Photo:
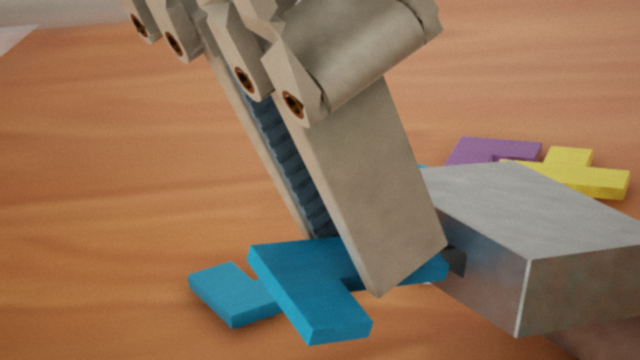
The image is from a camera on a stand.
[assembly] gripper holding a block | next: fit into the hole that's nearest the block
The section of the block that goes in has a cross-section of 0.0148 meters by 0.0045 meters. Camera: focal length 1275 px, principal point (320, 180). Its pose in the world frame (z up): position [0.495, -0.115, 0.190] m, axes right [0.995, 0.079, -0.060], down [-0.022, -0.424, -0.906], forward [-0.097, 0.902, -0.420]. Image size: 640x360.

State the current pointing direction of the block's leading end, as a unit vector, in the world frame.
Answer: [0.80, 0.56, -0.22]

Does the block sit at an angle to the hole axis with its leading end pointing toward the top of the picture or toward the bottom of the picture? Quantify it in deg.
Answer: down, 1 degree

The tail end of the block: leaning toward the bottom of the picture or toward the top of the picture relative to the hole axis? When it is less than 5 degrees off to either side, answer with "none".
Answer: none

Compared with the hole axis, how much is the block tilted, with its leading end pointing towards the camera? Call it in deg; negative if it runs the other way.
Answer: 1

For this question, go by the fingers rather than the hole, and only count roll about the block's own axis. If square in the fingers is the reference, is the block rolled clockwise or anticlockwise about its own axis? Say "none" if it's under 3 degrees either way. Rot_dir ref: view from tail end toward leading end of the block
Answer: clockwise

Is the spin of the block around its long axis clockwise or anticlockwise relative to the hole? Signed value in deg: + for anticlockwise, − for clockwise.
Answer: -14

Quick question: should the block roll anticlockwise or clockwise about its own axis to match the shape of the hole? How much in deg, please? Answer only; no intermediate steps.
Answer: anticlockwise, 14 degrees

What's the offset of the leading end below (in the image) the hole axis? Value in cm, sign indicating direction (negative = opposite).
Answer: -0.03

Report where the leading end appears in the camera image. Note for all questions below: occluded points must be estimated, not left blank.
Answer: (430, 254)

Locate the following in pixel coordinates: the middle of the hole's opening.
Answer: (443, 253)

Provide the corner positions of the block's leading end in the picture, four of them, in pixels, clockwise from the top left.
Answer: (416, 228), (450, 265), (444, 280), (411, 243)

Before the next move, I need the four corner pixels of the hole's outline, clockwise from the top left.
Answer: (425, 229), (467, 254), (463, 278), (421, 252)

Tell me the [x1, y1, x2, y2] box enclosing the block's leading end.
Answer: [411, 228, 450, 280]

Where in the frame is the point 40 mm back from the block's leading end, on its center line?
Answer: (282, 270)

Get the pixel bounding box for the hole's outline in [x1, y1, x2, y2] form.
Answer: [421, 229, 467, 278]

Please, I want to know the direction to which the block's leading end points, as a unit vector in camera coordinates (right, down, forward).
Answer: [0.85, -0.06, 0.52]

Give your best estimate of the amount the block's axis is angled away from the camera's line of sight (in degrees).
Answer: 54 degrees

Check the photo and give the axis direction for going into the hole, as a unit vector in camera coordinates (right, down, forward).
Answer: [0.84, -0.07, 0.54]

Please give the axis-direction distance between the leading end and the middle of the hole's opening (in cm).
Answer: 0.39 cm

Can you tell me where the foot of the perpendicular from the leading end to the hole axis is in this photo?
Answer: (430, 255)

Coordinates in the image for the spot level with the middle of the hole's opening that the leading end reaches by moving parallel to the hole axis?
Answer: (443, 252)

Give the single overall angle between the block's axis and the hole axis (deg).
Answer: 2 degrees
